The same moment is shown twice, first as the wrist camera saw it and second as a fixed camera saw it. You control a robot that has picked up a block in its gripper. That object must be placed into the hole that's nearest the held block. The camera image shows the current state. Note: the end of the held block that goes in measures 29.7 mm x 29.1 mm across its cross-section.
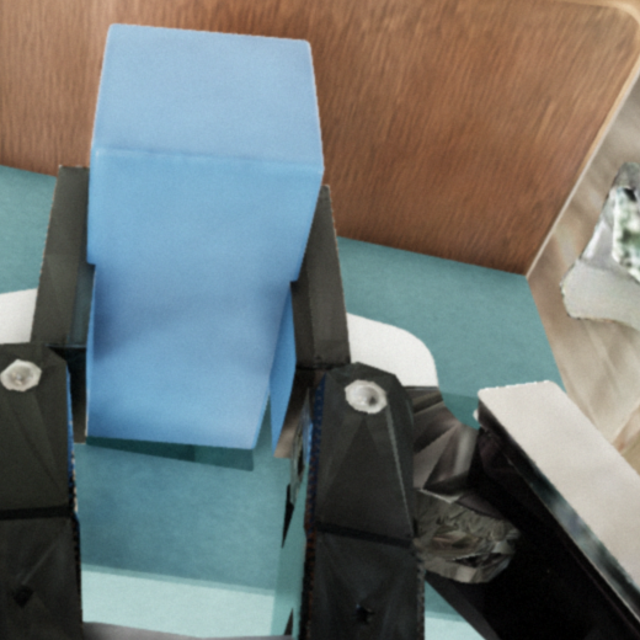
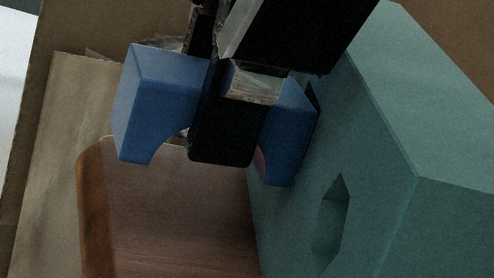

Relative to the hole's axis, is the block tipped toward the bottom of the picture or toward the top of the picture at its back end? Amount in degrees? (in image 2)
Down, 4°
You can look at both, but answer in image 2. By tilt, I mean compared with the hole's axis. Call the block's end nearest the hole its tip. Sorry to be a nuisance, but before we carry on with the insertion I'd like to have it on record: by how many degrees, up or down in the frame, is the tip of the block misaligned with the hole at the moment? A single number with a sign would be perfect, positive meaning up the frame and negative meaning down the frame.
+4°
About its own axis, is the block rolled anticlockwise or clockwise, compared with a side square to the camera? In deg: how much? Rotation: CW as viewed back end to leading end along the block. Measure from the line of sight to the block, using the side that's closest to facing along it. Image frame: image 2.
Clockwise, 25°
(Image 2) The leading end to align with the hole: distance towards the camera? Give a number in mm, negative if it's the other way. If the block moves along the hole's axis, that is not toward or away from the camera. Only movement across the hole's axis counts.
0
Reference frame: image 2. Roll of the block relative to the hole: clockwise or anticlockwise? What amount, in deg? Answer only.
Clockwise, 2°
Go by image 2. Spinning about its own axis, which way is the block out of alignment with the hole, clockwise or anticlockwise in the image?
It's out clockwise.
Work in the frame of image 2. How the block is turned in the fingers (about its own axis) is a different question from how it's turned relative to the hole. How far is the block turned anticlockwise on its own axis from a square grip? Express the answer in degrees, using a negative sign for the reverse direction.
-1
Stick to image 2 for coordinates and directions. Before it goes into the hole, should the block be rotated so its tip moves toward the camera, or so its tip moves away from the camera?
It should be rotated so its tip moves toward the camera.
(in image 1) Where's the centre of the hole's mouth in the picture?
[169, 386]
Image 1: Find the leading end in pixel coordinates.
[171, 375]
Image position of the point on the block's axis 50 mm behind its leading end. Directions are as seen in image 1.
[200, 149]
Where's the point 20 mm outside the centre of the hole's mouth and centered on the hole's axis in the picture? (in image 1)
[201, 312]
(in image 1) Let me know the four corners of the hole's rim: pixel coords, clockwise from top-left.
[91, 308], [244, 337], [253, 472], [81, 444]
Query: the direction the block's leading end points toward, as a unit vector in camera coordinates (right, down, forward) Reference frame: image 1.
[-0.07, 0.69, 0.72]
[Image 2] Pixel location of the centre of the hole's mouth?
[300, 133]
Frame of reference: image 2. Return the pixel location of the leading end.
[292, 131]
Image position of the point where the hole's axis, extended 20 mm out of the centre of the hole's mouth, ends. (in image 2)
[246, 119]
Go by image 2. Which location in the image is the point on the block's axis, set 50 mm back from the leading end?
[154, 107]
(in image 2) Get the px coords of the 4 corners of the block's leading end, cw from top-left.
[294, 76], [319, 113], [290, 189], [268, 147]
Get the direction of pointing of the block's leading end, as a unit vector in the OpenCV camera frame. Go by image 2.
[0.92, 0.16, 0.35]
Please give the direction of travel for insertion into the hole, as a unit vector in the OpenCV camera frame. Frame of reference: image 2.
[0.96, 0.24, 0.18]
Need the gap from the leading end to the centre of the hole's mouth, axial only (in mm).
3 mm
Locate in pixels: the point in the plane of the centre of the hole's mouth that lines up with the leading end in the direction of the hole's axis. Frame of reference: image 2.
[301, 134]
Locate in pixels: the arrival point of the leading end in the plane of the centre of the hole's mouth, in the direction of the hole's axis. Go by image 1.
[166, 386]
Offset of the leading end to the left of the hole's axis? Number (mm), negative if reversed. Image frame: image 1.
0
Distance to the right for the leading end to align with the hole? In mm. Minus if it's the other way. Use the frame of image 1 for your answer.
0
